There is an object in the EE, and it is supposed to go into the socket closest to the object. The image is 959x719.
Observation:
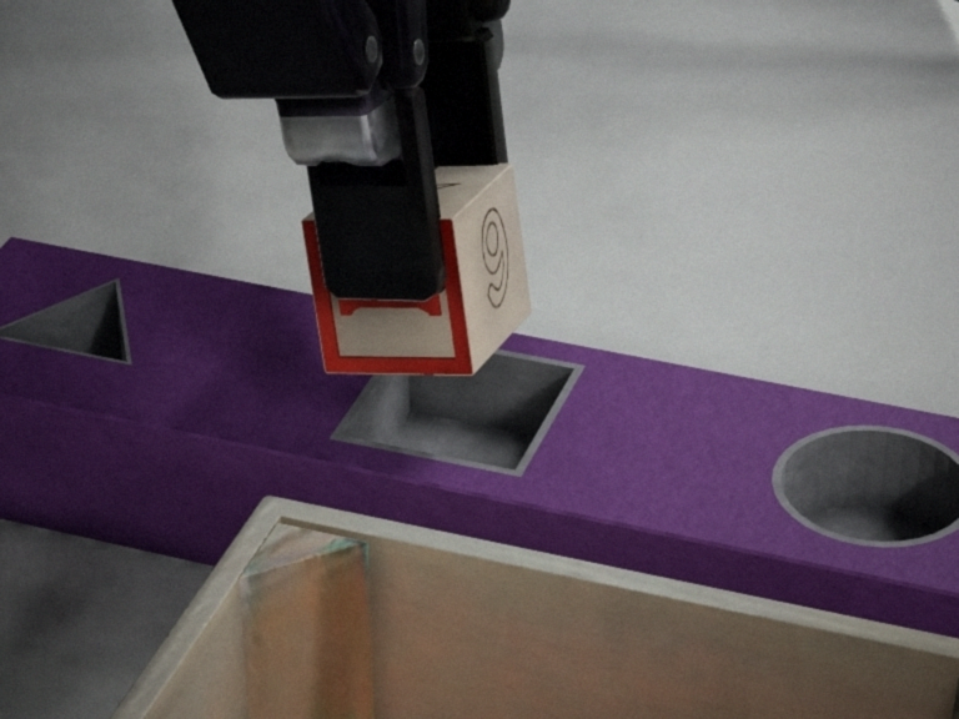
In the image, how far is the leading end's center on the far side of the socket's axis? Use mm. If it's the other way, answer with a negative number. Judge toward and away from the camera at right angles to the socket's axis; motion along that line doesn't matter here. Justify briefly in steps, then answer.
Leading end at [430, 343], socket at [459, 401]
Gap along the axis ≈ 18.0 mm
Pushed straight in, it lands at [431, 423]
Its miss has a component of 21.9 px nearer to the camera
Scale that way ≈ 3.03 px/mm
Offset = 21.9 / 3.03 = 7.2 mm
Answer: -7.2
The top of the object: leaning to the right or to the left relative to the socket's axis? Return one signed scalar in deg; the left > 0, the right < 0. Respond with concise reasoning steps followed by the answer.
Leading end at [430, 343]
10 mm back along its center line: [422, 292]
If it were straight, that would be at [429, 296]
The difference has a component of 7.0 px to the left
At about 5.52 px/mm, that's 7.0 / 5.52 = 1.3 mm
Its top leans asin(1.3 / 10) = 7° that way, so its leading end points to the right
Answer: 7
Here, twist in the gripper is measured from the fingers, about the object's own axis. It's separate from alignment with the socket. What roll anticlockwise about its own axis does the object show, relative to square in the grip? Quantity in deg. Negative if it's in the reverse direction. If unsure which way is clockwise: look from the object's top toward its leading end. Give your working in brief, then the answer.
Across its leading end, its midline runs from [358, 341] to [503, 344]
Square in the fingers, that would run from [357, 342] to [503, 343]
So it's rolled about 1° clockwise
Answer: -1
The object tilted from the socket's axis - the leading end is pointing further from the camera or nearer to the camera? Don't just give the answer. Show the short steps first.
If it were straight, the object would be seen about 57° from end-on
It's seen about 69° from end-on
Its top leans 69 - 57 = 12° further from the camera, so its leading end points nearer to the camera
Answer: nearer
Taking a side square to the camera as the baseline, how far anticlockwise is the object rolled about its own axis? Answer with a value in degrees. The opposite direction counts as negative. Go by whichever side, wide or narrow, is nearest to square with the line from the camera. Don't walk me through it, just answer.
-25
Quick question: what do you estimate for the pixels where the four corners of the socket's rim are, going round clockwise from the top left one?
[408, 336], [574, 368], [514, 470], [341, 435]
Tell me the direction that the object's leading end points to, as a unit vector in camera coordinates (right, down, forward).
[0.13, 0.92, 0.36]
